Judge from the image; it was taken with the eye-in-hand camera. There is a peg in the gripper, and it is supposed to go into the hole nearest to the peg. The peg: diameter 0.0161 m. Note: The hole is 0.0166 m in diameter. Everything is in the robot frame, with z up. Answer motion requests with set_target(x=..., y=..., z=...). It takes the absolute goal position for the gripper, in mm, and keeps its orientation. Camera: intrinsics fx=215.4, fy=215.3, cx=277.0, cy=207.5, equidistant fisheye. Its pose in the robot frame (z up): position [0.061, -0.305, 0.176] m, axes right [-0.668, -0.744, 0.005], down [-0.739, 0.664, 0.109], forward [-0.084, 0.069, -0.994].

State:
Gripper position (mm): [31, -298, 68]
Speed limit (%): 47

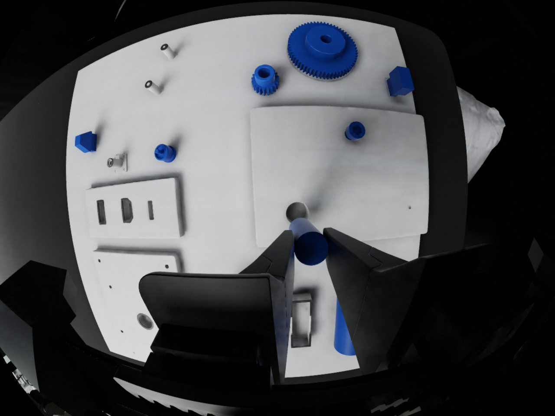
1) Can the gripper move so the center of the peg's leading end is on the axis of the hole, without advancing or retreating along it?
set_target(x=38, y=-303, z=68)
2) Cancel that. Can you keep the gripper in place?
set_target(x=31, y=-298, z=68)
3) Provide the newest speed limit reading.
47%
